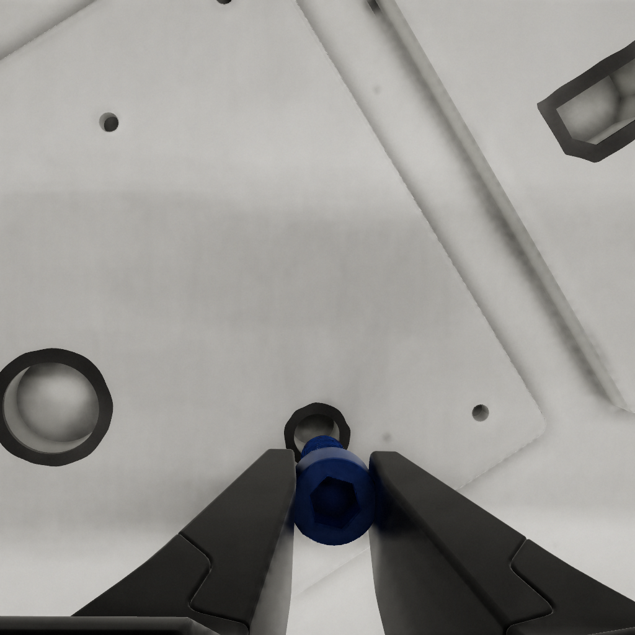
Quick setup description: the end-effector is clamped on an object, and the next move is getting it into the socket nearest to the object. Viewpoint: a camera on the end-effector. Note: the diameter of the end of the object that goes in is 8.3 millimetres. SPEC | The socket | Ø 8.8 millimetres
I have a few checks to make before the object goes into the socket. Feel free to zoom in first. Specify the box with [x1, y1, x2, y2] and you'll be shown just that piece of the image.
[230, 390, 400, 560]
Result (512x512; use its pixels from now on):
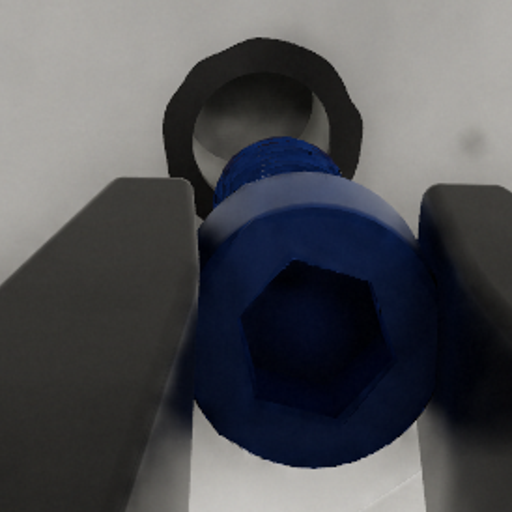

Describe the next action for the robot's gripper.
Swing the object's tail end 5.0° farther from the camera, pivoting on its leading end. Shift the object 2.6 mm closer to the camera. Then slide it straight in.

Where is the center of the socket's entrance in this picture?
[262, 140]

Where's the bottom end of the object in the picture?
[279, 201]

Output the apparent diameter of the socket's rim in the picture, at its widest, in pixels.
140

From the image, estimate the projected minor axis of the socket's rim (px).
133

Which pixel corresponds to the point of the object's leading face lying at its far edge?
[301, 265]

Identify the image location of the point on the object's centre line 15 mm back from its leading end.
[297, 263]

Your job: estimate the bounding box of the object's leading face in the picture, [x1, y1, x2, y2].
[212, 134, 347, 268]

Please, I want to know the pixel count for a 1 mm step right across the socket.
15.9

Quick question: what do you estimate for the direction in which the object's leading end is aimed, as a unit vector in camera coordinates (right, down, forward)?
[-0.06, -0.03, 1.00]

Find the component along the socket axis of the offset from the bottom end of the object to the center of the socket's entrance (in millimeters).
4.6

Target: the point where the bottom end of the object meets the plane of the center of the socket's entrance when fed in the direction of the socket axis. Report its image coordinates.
[272, 179]
